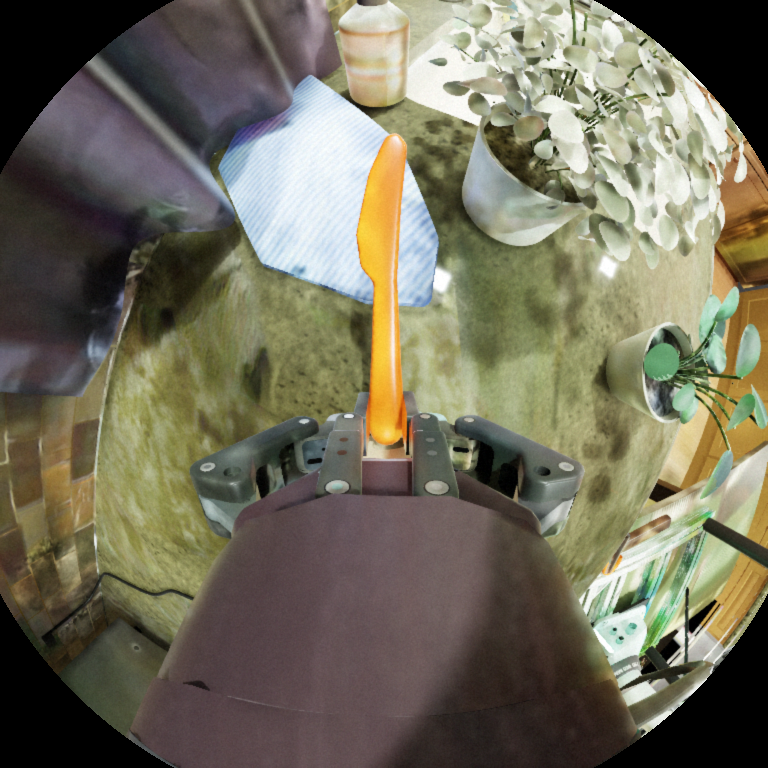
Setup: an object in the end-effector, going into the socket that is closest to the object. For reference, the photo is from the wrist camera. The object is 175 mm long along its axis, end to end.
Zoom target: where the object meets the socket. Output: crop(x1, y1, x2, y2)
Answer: crop(240, 300, 450, 510)
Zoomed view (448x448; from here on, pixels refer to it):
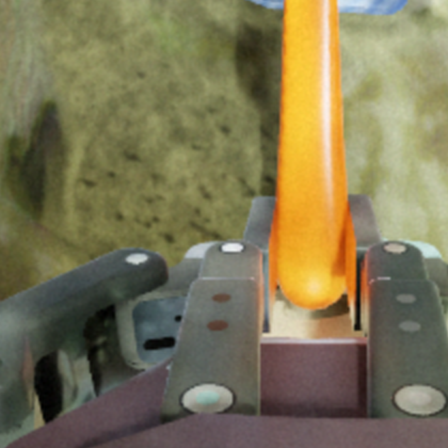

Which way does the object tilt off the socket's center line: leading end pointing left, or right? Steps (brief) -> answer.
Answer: Leading end at (313, 307)
50 mm back along its center line: (307, 142)
If it were straight, that would be at (290, 142)
The difference has a component of 17.1 px right
At about 3.94 px/mm, that's 17.1 / 3.94 = 4.3 mm
Its rear end leans asin(4.3 / 50) = 5° that way, so its leading end points left
=> Left

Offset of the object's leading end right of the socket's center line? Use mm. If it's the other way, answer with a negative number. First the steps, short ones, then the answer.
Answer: Leading end at (313, 307), socket at (319, 306)
Gap along the axis ≈ 1.9 mm
Pushed straight in, it lands at (314, 312)
Its miss has a component of 5.9 px left
Scale that way ≈ 3.44 px/mm
Offset = 5.9 / 3.44 = 1.7 mm
=> -1.7

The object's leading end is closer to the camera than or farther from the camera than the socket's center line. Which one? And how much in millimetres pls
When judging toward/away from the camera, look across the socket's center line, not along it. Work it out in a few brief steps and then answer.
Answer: Leading end at (313, 307), socket at (319, 306)
Gap along the axis ≈ 1.9 mm
Pushed straight in, it lands at (314, 312)
Its miss has a component of 5.7 px closer to the camera
Scale that way ≈ 1.86 px/mm
Offset = 5.7 / 1.86 = 3.1 mm
=> Closer, 3.1 mm

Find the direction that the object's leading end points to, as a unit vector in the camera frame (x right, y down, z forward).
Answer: [0.03, 0.92, 0.40]

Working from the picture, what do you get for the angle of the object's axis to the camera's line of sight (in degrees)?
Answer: 55°

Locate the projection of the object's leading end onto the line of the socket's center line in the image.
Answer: (318, 300)
